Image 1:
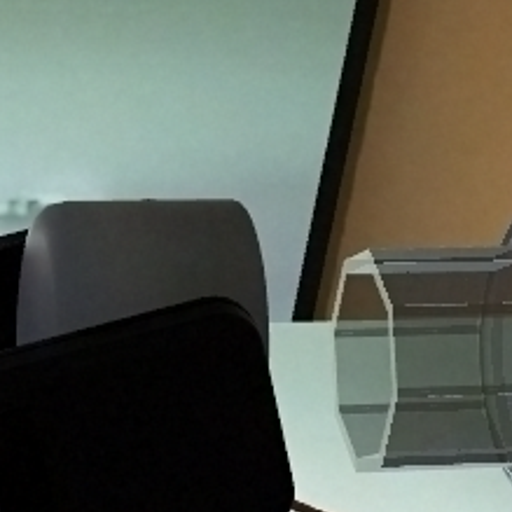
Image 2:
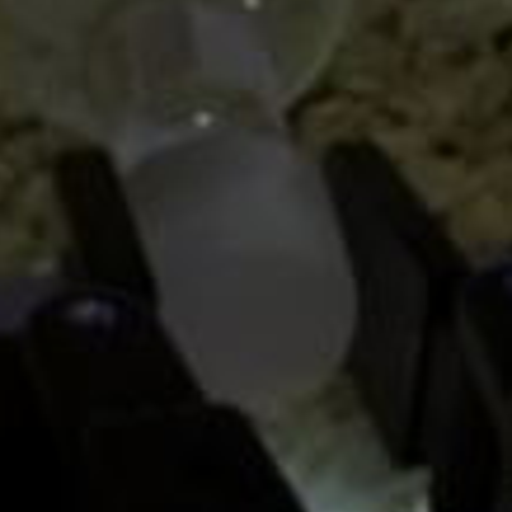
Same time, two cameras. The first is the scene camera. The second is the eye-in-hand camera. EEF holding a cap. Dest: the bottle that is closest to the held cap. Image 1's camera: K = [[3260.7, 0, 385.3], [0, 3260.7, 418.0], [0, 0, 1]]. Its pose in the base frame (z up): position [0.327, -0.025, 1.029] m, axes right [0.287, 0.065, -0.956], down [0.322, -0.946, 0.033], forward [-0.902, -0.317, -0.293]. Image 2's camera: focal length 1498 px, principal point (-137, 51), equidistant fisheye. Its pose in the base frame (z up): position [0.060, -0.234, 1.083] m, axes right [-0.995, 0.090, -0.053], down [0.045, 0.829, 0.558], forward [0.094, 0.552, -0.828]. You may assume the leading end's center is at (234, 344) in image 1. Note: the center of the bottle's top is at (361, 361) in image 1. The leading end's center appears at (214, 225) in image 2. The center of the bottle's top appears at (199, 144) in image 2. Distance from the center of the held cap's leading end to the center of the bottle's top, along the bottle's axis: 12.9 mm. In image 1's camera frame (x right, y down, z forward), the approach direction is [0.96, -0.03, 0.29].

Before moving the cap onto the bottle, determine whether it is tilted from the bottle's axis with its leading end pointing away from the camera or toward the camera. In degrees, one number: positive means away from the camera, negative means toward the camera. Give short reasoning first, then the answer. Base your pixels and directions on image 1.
If it were straight, the cap would be seen about 76° from end-on
It's seen about 76° from end-on
Its tail end leans 76 - 76 = 0°
Answer: 0

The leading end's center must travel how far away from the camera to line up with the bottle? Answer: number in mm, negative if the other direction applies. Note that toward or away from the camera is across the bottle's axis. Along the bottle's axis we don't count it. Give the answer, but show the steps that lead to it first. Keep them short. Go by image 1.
Image 1: leading end at (234, 344), bottle at (361, 361)
Image 2: leading end at (214, 225), bottle at (199, 144)
Let g be the gap along the axis, d the offset away from image 1's camera, and s the offset downward in image 1
s ≈ -2.0 mm
In image 1 it looks 12.2 mm out along the axis: 0.96 g + 0.29 d = 12.2
In image 2 it looks -0.2 mm across the axis (right is positive): 0.99 d - 0.11 s = -0.2
Solving: g = 12.8 mm, d = -0.4 mm
Answer: +0.4
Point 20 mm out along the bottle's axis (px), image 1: (162, 367)
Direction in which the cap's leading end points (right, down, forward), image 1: [0.96, -0.01, 0.28]
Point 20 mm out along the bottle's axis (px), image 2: (221, 252)
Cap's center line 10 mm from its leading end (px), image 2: (227, 284)
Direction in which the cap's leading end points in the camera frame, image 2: [0.03, -0.57, 0.82]
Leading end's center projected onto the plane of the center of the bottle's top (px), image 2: (201, 157)
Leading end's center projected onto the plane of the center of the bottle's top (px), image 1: (362, 341)
